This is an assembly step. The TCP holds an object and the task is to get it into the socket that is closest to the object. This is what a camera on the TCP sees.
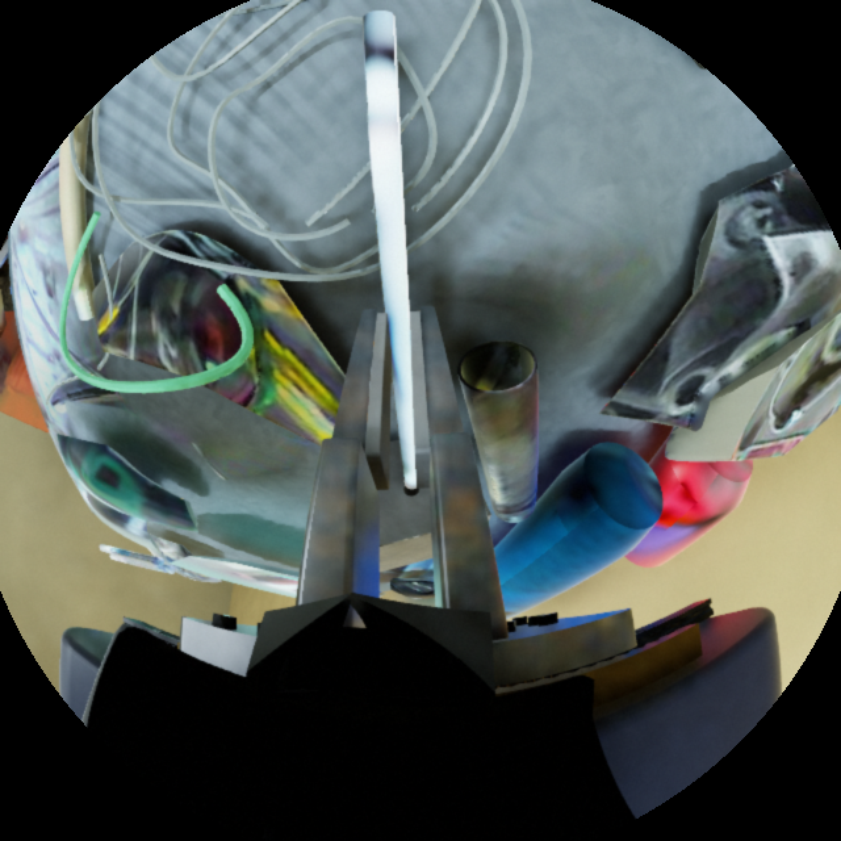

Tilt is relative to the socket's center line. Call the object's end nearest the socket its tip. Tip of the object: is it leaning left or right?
Right.

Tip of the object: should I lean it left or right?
Left.

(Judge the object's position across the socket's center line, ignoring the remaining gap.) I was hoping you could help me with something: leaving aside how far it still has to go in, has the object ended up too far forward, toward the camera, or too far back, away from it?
back
